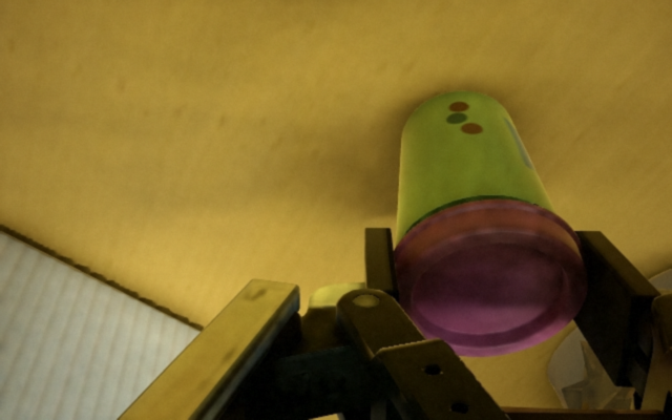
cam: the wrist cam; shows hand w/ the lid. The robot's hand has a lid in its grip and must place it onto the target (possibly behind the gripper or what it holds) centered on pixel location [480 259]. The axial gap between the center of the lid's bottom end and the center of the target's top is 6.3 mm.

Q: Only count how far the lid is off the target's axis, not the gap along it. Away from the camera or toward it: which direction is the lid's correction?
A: Away from the camera.
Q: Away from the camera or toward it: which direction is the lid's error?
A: Toward the camera.
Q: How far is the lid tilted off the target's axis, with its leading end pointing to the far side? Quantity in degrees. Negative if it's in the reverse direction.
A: 1.1
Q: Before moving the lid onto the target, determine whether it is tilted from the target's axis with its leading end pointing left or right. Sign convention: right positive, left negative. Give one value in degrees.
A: -0.9
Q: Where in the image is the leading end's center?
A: [483, 272]
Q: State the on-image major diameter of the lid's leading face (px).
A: 197 px
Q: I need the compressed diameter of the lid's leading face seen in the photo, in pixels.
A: 131 px
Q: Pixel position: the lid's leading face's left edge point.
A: [389, 288]
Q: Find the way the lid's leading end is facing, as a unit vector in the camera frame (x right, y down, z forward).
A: [0.02, -0.65, 0.76]
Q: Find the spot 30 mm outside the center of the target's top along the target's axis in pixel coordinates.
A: [498, 354]
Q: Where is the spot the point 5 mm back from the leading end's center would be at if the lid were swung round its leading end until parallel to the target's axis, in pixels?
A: [486, 287]
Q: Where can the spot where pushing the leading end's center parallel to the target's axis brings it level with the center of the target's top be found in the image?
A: [479, 254]
